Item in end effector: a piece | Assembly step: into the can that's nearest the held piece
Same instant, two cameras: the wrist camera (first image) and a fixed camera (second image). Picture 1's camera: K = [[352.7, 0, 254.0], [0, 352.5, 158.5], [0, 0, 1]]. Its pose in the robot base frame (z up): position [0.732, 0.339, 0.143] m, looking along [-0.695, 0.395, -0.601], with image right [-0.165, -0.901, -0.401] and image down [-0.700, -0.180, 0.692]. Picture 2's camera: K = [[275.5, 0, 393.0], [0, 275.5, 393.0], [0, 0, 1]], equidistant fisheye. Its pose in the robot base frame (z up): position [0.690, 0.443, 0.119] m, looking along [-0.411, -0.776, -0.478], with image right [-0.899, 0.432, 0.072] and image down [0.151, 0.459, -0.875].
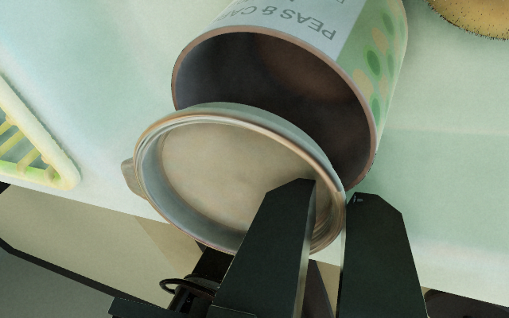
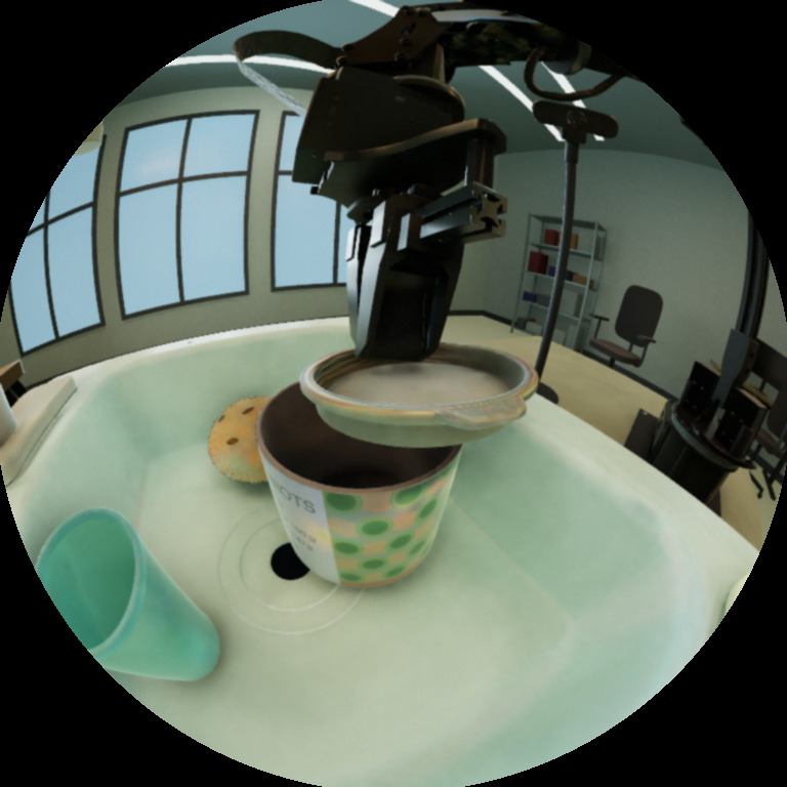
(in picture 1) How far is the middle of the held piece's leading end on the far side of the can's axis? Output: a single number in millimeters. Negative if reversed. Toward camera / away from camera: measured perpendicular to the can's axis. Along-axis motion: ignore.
16.7
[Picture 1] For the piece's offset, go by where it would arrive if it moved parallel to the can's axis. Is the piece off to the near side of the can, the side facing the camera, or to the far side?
far
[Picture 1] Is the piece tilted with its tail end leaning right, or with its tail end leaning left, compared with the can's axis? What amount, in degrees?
right, 7°
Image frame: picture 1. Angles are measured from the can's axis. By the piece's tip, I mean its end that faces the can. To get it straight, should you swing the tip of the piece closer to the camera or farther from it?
closer
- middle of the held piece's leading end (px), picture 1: [242, 178]
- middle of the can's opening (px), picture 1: [264, 129]
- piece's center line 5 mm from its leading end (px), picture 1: [238, 190]
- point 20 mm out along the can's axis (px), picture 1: [234, 179]
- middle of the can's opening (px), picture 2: [360, 412]
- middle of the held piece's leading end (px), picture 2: [419, 393]
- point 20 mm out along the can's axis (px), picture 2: [361, 349]
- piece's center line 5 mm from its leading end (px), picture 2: [419, 376]
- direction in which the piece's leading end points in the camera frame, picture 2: [0.04, 0.93, 0.36]
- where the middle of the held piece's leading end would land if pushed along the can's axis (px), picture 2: [416, 415]
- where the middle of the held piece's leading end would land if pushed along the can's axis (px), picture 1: [252, 161]
